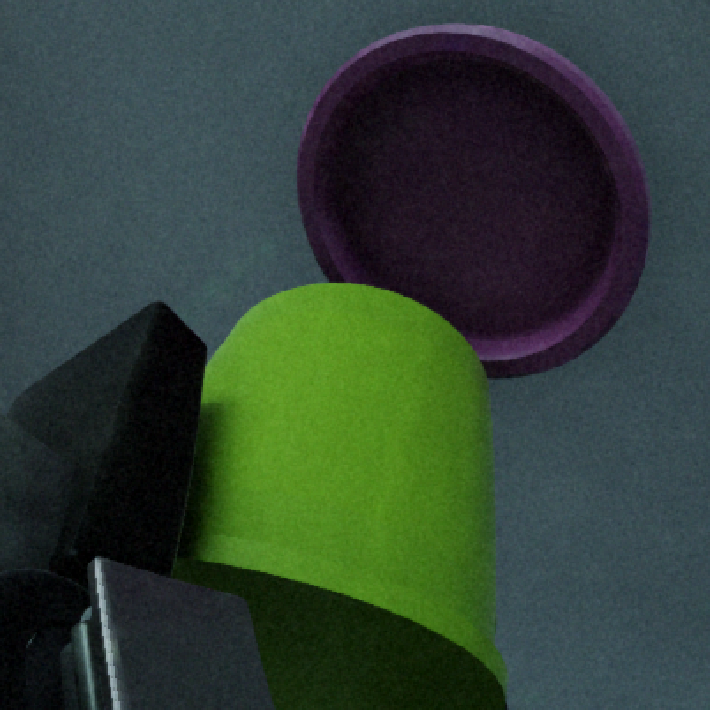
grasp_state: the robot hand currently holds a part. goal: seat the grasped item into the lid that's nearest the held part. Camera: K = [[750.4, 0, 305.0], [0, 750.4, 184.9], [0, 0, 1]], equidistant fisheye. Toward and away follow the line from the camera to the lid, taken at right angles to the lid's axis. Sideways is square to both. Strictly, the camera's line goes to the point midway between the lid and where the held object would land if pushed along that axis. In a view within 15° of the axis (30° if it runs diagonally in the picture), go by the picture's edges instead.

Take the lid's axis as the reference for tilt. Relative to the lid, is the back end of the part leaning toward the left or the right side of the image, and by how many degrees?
Toward the right side, 21 degrees
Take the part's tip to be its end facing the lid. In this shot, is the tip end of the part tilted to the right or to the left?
It's tilted to the left.
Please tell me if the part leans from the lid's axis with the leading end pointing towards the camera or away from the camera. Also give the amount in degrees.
0°
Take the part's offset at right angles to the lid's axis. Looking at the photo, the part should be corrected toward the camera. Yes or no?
Yes
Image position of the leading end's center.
(357, 383)
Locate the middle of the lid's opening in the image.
(459, 212)
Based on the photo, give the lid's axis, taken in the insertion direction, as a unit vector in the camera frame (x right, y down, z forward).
[0.48, -0.24, 0.84]
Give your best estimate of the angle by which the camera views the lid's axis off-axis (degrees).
24°
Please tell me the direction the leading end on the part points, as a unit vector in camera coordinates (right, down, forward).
[0.20, -0.47, 0.86]
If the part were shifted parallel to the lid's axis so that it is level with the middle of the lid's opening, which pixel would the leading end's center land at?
(380, 359)
